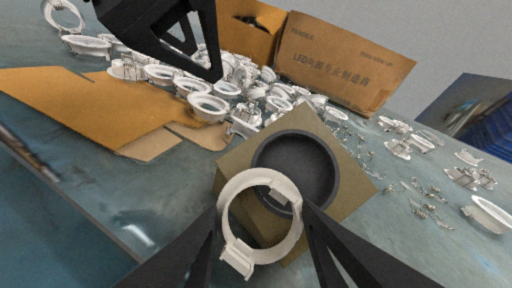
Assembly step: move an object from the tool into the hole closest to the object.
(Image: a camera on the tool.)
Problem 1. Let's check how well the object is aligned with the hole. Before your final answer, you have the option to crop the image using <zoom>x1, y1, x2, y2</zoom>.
<zoom>110, 18, 380, 288</zoom>
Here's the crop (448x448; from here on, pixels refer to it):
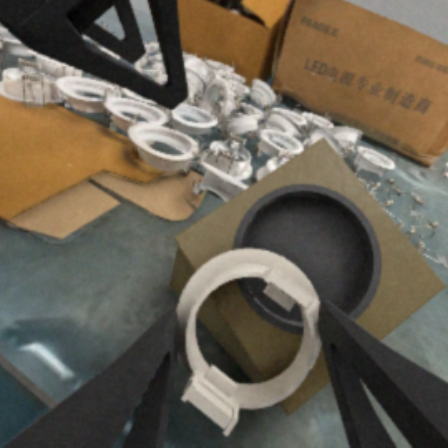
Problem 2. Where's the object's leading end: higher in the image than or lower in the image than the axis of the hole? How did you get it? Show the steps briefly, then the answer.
Leading end at (249, 322), hole at (306, 255)
Gap along the axis ≈ 6.6 mm
Pushed straight in, it lands at (248, 319)
Its miss has a component of 63.9 px toward the bottom of the picture
Scale that way ≈ 2.28 px/mm
Offset = 63.9 / 2.28 = 28.0 mm
Final answer: Lower
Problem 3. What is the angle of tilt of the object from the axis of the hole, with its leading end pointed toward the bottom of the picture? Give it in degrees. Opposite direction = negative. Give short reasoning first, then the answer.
Leading end at (249, 322)
20 mm back along its center line: (250, 340)
If it were straight, that would be at (251, 335)
The difference has a component of 4.8 px toward the bottom of the picture
At about 3.12 px/mm, that's 4.8 / 3.12 = 1.5 mm
Its rear end leans asin(1.5 / 20) = 4° that way, so its leading end points toward the top of the picture
Final answer: -4
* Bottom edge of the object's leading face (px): (249, 402)
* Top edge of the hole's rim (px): (303, 190)
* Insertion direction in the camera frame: [-0.01, 0.20, 0.98]
